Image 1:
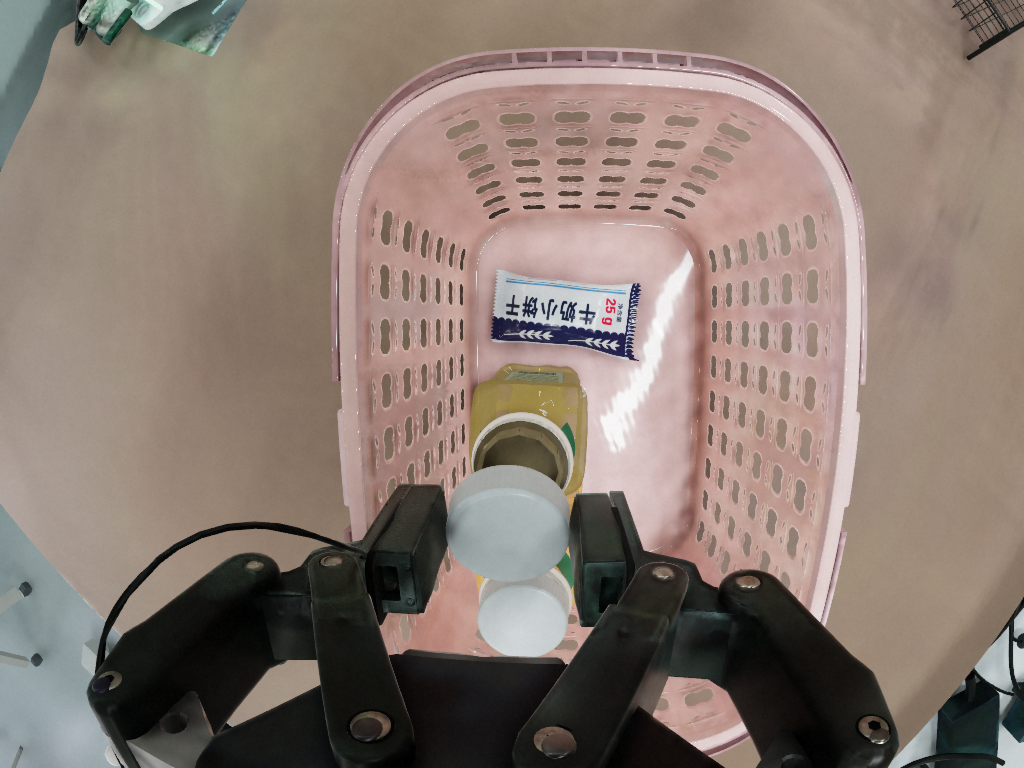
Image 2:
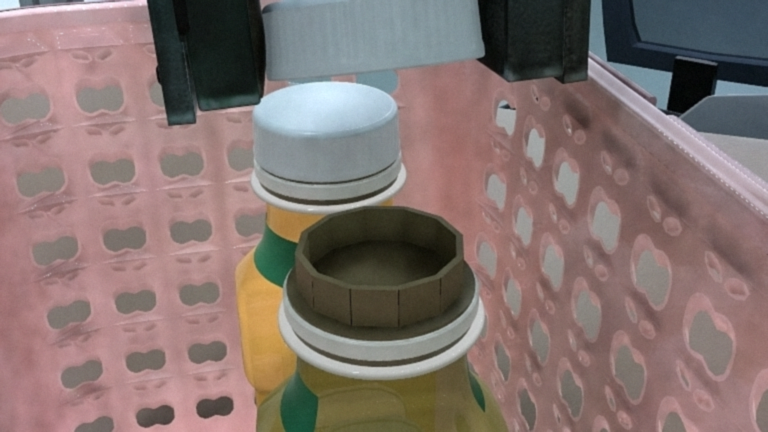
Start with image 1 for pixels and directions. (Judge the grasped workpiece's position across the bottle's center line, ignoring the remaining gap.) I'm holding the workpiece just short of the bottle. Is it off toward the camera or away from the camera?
It's off away from the camera.

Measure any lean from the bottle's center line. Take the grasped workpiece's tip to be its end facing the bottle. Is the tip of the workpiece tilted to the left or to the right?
The tip is tilted to the left.

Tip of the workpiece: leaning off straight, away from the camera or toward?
Toward

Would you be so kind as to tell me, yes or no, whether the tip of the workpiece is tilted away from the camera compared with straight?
No
